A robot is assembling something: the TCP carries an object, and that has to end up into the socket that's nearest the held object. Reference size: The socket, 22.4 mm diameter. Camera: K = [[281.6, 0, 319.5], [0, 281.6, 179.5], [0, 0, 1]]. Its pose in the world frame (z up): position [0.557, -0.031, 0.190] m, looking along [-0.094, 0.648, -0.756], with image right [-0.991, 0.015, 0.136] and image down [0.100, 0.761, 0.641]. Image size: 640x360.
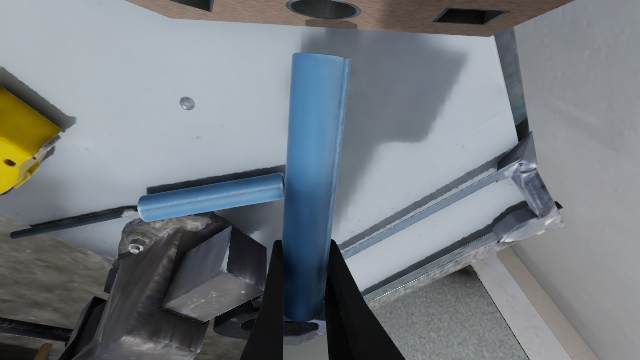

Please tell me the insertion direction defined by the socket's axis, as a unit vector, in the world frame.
[-0.14, -0.92, -0.37]
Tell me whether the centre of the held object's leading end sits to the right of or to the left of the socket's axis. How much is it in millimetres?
right, 1 mm
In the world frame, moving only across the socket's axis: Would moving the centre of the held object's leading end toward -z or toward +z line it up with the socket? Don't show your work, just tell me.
+z
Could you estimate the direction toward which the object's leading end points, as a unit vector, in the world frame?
[-0.15, -0.92, -0.36]
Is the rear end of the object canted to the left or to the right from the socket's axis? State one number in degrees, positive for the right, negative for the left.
-0.6
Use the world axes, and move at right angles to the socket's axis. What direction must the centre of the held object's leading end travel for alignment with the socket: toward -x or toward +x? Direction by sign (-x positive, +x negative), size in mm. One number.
-1
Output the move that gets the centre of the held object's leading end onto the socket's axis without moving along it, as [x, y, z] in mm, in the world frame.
[0.9, -1.2, 2.8]
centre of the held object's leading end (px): [321, 57]
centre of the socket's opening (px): [323, 9]
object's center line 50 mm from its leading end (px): [310, 186]
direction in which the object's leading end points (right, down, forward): [0.09, -0.95, -0.31]
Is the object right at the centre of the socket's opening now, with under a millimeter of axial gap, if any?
no
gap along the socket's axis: 14 mm
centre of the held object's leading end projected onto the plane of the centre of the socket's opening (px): [325, 12]
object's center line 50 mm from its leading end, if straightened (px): [312, 186]
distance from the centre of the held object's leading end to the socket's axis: 3 mm
